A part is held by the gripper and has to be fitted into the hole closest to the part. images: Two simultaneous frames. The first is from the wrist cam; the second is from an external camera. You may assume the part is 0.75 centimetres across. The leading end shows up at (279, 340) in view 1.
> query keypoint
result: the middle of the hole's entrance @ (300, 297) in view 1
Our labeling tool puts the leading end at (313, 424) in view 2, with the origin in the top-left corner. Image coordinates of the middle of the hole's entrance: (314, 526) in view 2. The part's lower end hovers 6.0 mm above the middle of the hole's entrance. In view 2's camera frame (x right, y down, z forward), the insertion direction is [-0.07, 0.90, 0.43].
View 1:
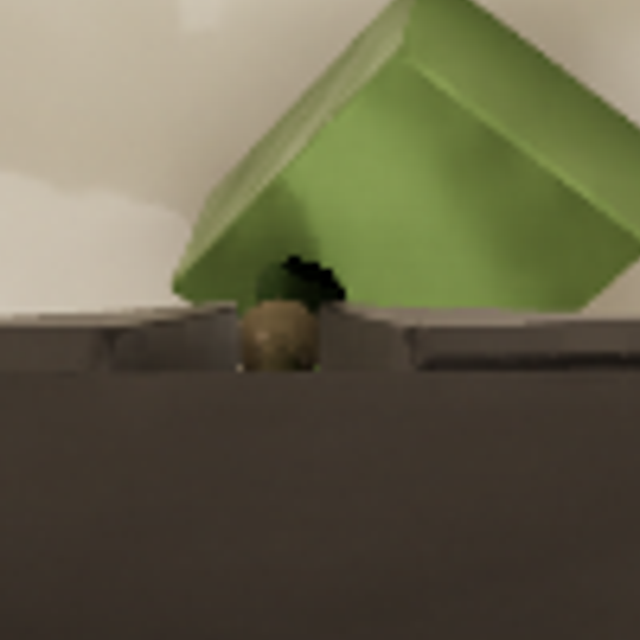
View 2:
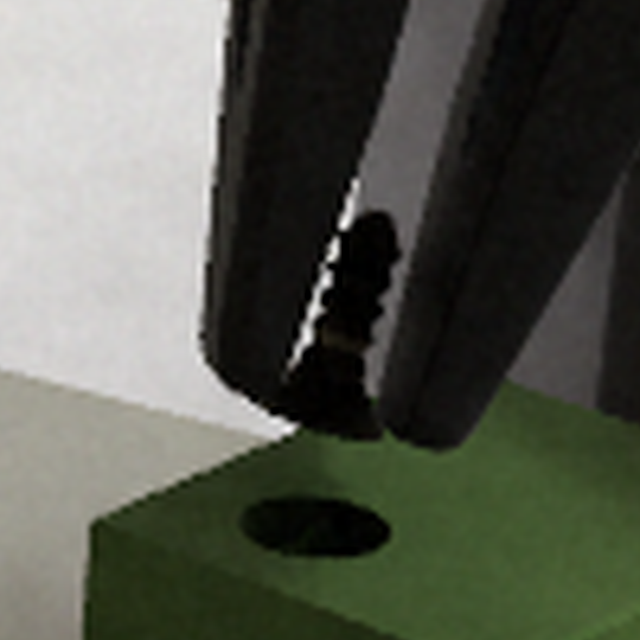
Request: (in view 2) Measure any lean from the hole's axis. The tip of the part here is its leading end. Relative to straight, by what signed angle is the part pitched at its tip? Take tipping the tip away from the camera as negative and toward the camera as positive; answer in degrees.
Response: +15°

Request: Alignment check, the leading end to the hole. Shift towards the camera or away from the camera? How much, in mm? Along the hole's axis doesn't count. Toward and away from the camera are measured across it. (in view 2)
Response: 0 mm

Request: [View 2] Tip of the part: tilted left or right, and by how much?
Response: Left by 12°

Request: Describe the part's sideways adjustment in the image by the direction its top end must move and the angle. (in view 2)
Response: Left, 12°

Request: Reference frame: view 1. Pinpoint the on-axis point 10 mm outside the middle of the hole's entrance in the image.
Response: (275, 375)

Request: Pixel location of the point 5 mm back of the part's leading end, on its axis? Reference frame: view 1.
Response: (279, 367)

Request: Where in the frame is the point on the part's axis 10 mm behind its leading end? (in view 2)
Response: (369, 247)

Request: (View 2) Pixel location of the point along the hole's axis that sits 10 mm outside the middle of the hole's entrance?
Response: (330, 356)

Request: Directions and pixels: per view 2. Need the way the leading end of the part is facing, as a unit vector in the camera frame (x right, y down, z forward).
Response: [-0.29, 0.94, 0.18]

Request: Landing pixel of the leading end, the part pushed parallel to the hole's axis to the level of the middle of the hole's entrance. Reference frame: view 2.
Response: (304, 524)

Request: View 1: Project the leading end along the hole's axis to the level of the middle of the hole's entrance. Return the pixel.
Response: (294, 295)

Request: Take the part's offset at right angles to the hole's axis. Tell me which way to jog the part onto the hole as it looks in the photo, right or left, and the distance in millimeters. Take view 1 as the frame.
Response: Right, 1 millimeter
